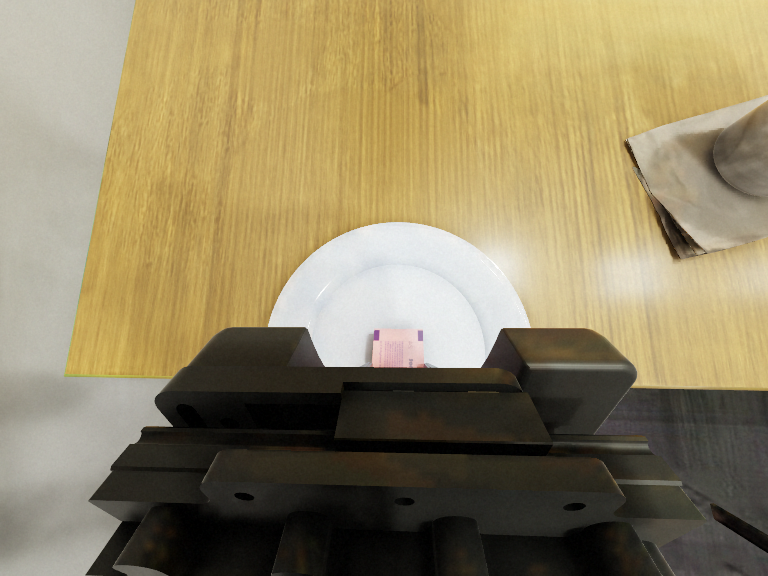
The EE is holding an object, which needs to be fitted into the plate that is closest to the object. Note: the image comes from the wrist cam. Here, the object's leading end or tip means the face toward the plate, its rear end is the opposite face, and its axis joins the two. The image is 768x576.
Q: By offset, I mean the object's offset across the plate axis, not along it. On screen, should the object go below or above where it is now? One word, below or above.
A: above
